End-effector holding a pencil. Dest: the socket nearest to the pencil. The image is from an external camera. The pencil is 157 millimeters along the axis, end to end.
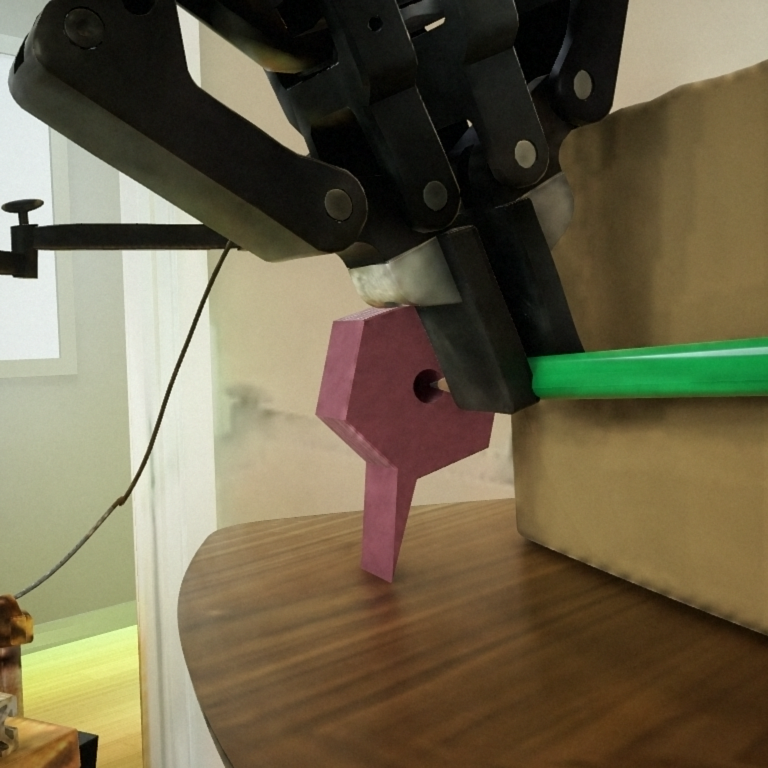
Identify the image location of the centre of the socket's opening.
(428, 386)
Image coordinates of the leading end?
(430, 385)
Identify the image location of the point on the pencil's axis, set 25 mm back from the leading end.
(485, 382)
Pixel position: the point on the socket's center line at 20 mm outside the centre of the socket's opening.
(473, 390)
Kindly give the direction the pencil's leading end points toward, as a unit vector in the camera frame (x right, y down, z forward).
[-0.43, 0.03, 0.90]
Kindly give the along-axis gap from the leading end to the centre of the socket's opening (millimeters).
1.4
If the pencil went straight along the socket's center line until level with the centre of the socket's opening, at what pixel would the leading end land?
(427, 384)
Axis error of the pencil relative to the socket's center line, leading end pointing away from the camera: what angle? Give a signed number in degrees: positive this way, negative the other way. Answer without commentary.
1.9
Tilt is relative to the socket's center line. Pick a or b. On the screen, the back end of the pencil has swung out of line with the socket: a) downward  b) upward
b
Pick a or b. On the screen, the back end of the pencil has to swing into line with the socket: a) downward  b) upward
a
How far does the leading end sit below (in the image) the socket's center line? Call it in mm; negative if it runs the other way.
-0.3
